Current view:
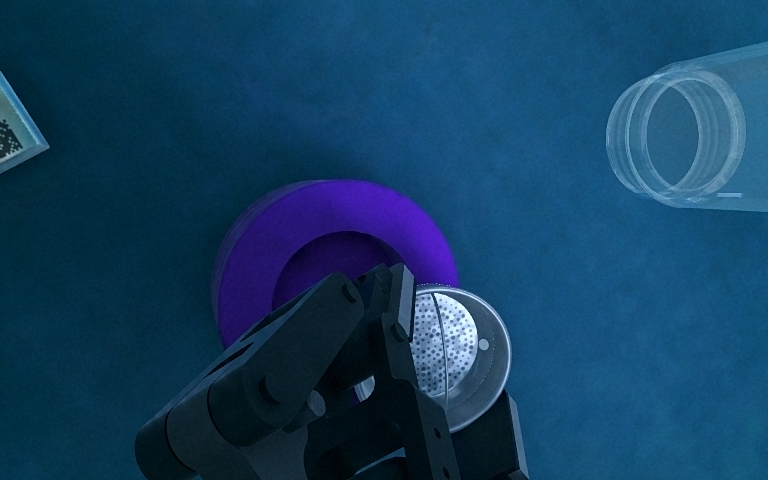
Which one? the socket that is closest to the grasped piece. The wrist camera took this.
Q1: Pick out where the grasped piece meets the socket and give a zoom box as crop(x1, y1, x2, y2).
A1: crop(140, 20, 600, 480)
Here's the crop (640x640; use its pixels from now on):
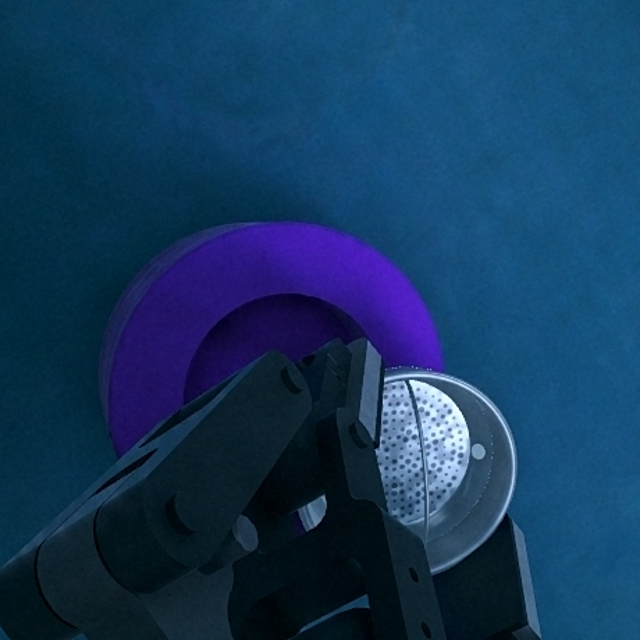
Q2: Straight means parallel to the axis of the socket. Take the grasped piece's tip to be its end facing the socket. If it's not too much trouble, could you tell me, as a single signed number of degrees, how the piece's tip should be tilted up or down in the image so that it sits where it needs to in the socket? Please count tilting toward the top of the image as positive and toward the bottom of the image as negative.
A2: -8.9°
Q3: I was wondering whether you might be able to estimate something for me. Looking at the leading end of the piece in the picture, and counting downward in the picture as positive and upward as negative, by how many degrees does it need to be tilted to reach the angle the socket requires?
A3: +8.9°
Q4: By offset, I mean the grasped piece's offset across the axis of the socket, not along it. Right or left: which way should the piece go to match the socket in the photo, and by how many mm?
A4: Left, 20 mm
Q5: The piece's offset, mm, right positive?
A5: 20 mm
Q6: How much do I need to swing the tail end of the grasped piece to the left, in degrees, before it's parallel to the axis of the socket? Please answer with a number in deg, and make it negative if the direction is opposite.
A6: -8.0
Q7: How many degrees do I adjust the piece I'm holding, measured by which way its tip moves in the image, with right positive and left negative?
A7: -8.0°
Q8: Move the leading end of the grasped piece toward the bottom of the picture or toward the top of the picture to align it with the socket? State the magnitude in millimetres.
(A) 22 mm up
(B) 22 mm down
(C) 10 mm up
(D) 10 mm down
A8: C
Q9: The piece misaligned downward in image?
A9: Yes
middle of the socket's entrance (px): (286, 396)
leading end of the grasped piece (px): (393, 453)
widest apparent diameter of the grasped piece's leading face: 175 px
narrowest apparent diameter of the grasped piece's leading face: 158 px
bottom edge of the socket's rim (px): (287, 497)
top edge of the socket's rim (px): (286, 293)
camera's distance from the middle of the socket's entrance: 23.5 cm
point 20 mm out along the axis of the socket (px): (308, 411)
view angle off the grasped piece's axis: 26.9°
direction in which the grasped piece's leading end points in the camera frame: [-0.17, -0.24, 0.96]
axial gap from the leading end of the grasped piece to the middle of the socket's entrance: 25 mm
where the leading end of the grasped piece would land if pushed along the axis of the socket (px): (359, 430)
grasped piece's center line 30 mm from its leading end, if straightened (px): (446, 487)
